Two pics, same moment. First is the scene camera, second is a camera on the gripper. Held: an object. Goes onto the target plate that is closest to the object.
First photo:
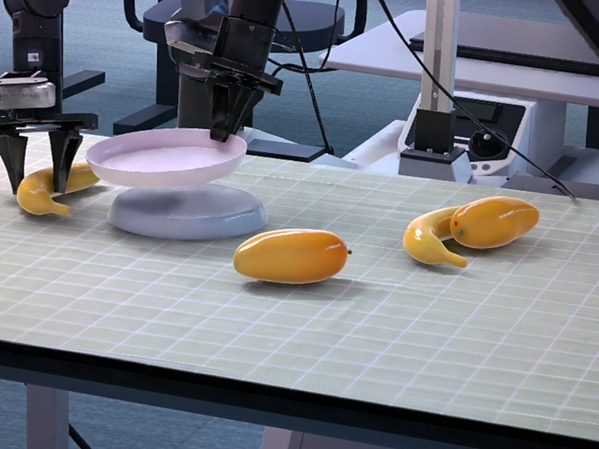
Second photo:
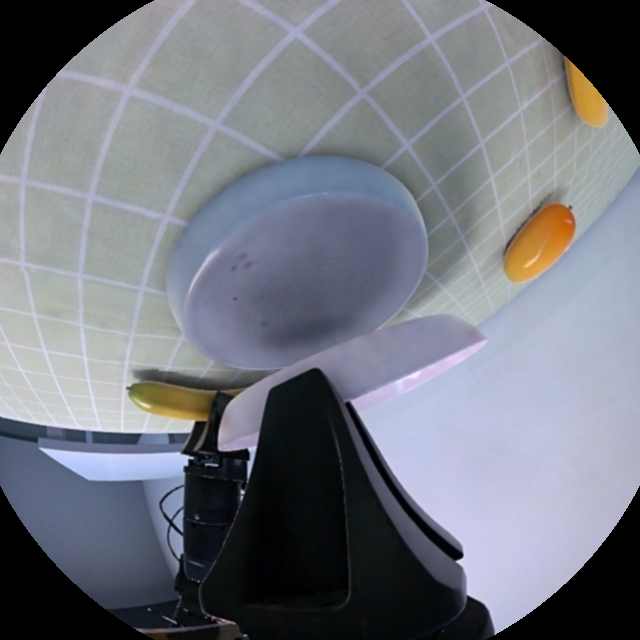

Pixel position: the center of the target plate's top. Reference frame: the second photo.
(317, 312)
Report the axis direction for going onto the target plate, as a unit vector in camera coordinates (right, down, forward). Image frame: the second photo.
[-0.34, -0.80, 0.49]
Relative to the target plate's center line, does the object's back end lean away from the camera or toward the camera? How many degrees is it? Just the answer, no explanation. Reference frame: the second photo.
4 deg away
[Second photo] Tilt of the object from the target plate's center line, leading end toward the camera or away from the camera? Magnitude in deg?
4 deg toward
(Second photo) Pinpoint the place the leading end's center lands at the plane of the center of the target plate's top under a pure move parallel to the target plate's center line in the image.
(326, 331)
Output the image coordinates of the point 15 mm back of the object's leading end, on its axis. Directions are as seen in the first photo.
(166, 155)
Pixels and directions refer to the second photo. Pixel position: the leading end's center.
(346, 379)
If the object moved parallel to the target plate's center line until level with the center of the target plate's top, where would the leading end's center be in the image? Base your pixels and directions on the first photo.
(166, 202)
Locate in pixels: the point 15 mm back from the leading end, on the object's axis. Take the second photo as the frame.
(355, 399)
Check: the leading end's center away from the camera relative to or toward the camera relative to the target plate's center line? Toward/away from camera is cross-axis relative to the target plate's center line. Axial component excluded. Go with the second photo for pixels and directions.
Away
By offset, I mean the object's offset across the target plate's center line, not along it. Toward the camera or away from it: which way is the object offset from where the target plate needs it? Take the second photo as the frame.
Away
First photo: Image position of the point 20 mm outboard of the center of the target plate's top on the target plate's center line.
(188, 182)
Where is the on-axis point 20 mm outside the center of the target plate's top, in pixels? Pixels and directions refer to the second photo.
(328, 338)
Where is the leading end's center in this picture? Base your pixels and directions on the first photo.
(167, 168)
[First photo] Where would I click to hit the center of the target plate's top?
(188, 199)
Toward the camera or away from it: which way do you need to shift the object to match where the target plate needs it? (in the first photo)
Away
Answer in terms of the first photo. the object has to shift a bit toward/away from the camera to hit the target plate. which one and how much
away, 16.8 mm
